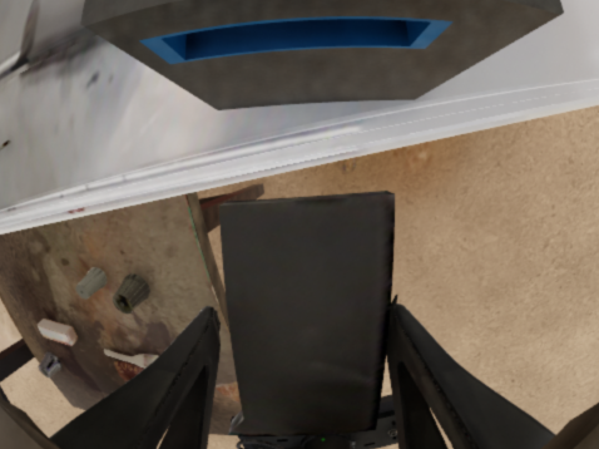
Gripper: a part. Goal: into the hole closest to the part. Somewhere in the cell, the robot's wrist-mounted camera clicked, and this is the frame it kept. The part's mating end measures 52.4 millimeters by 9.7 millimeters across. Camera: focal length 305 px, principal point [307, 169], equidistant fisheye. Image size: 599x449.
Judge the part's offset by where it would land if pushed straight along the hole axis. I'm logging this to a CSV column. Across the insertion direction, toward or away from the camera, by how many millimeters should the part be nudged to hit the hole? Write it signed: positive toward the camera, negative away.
27.9
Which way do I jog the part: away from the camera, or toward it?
toward
